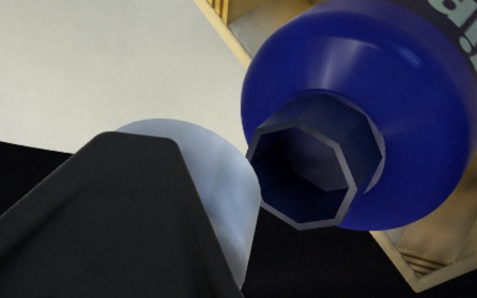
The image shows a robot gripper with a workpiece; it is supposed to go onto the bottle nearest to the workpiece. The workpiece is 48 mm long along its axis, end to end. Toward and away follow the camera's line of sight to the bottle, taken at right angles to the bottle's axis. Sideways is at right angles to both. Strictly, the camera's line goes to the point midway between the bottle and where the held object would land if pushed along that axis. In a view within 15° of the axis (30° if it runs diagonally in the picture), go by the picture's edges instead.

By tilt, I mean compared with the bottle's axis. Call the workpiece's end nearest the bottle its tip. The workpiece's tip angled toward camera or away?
away
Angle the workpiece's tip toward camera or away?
toward
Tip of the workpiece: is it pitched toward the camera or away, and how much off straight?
Away, 3°
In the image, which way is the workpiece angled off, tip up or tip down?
Tip up
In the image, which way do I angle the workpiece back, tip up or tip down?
Tip down
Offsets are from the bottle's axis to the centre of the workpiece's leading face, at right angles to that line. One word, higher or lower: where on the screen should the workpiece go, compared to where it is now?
lower
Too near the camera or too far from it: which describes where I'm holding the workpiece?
Too far from it.
